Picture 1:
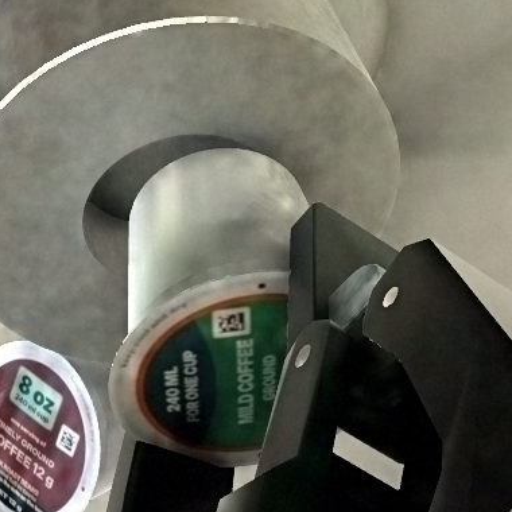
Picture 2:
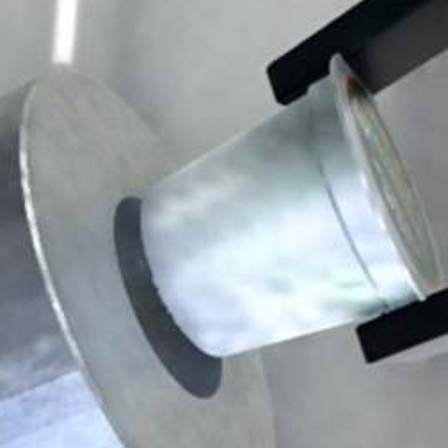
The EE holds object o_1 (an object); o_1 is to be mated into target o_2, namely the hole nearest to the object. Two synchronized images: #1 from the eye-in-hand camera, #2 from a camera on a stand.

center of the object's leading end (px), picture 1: (216, 212)
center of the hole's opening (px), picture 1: (183, 214)
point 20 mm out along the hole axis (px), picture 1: (202, 282)
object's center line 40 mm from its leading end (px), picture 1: (248, 358)
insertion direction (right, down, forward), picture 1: [-0.21, -0.62, 0.75]
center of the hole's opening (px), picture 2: (171, 296)
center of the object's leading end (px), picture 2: (183, 274)
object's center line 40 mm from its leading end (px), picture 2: (371, 194)
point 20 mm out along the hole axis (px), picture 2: (265, 257)
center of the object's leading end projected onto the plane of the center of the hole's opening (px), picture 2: (174, 277)
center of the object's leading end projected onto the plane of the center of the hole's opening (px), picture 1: (214, 206)

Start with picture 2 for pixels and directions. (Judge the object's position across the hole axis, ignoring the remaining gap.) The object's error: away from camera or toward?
Away from the camera.

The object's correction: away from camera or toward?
Toward the camera.

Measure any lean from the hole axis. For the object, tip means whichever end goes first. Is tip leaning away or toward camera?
away

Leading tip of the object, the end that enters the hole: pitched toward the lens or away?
Away

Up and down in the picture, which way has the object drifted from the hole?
Up

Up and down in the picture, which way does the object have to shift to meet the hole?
Down

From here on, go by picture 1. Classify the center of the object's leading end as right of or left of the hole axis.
right

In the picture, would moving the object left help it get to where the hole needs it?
Yes
